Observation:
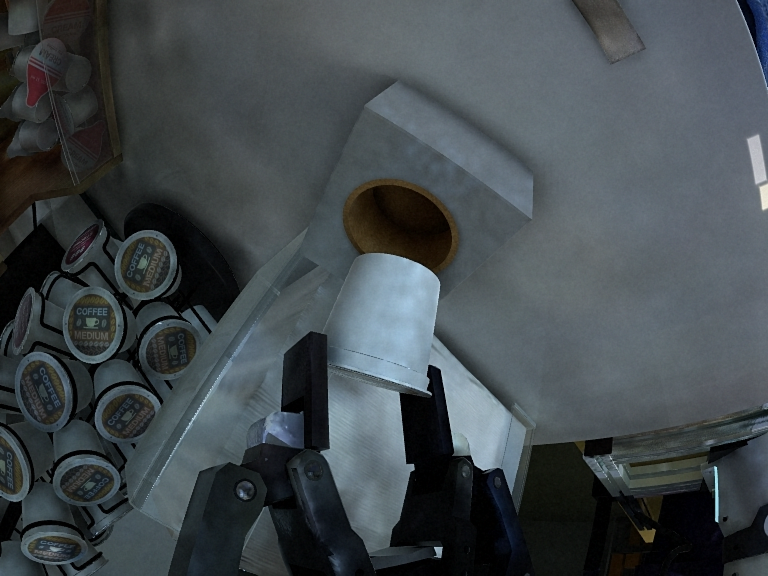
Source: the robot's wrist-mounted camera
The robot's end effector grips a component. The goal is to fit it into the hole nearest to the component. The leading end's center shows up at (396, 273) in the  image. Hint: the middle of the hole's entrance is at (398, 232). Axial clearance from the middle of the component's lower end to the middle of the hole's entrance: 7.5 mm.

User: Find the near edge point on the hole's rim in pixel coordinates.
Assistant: (417, 191)
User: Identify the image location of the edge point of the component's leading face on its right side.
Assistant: (438, 287)
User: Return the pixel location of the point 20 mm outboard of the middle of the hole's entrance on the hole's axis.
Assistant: (380, 265)
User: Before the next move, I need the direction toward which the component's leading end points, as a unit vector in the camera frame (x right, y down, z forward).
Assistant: [0.27, -0.91, 0.32]
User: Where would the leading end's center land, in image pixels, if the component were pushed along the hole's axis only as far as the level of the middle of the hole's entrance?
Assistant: (402, 261)
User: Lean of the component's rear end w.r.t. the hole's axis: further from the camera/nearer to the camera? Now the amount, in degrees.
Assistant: Further, 20°
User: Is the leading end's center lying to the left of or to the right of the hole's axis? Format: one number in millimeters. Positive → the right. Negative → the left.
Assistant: 6.9
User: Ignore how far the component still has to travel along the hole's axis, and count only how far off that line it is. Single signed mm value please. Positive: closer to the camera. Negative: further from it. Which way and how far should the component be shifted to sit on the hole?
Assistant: 13.9
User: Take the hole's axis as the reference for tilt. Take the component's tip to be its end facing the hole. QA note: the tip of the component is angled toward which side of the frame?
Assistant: Left
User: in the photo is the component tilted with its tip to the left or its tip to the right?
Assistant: left
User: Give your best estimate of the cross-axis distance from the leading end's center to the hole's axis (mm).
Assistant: 15.5 mm
